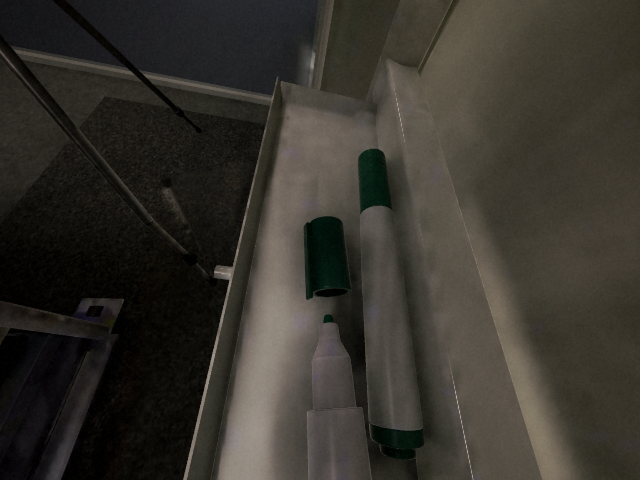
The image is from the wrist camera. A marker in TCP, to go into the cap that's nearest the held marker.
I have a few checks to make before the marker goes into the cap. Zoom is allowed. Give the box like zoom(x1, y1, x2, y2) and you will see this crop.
zoom(210, 270, 370, 430)
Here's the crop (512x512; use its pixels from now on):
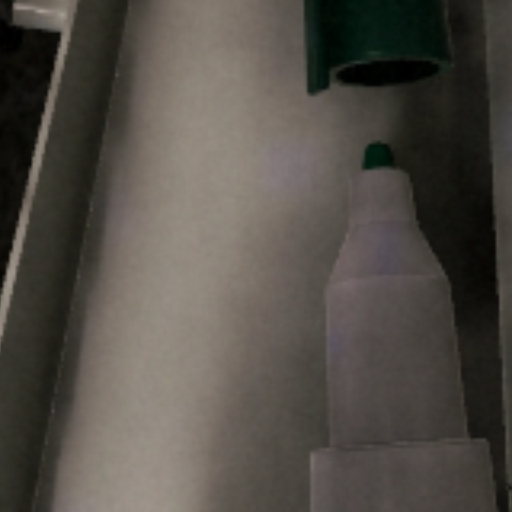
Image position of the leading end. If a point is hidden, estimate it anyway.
(376, 143)
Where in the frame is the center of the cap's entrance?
(388, 72)
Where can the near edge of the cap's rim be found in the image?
(387, 59)
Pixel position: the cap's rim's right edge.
(440, 68)
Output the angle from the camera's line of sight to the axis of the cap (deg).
77
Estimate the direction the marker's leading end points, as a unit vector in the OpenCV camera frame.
[-0.05, -0.79, 0.61]
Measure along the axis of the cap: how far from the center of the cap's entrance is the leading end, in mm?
9.2 mm
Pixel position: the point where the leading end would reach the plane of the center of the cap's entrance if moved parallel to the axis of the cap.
(371, 69)
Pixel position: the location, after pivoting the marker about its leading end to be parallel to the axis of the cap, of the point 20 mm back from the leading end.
(390, 329)
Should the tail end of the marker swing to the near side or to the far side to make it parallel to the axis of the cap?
Far side
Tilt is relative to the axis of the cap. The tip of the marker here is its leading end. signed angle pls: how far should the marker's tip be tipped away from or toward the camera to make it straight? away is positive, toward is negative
-11°
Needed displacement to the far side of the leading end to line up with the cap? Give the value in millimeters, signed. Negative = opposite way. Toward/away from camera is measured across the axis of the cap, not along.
2.3
